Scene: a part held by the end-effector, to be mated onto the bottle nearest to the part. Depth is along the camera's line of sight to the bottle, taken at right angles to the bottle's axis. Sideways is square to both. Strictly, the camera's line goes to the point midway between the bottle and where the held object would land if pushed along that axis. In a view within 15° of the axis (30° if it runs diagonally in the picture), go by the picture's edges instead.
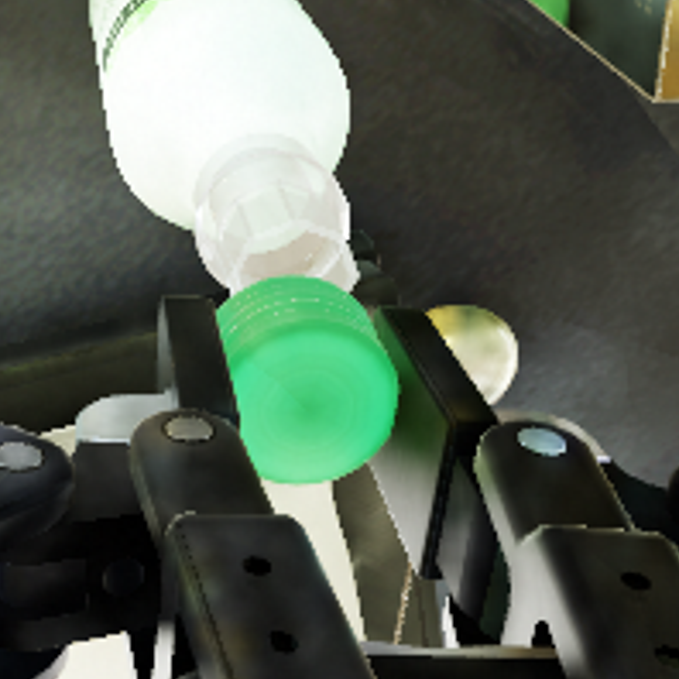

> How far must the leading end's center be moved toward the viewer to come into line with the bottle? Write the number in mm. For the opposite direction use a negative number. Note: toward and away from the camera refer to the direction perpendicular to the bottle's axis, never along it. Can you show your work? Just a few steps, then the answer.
Leading end at [284, 351], bottle at [292, 278]
Gap along the axis ≈ 11.8 mm
Pushed straight on, it lands at [270, 310]
Its miss has a component of 22.4 px away from the viewer
Scale that way ≈ 5.58 px/mm
Offset = 22.4 / 5.58 = 4.0 mm
Final answer: 4.0

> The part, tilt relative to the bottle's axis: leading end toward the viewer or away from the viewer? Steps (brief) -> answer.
Leading end at [284, 351]
10 mm back along its center line: [296, 382]
If it were straight, that would be at [298, 389]
The difference has a component of 6.8 px toward the viewer
At about 5.92 px/mm, that's 6.8 / 5.92 = 1.1 mm
Its tail end leans asin(1.1 / 10) = 6° that way, so its leading end points away from the viewer
Final answer: away
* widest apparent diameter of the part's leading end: 173 px
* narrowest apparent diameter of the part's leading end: 152 px
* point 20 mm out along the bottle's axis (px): [321, 347]
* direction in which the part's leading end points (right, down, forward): [0.00, -0.41, 0.91]
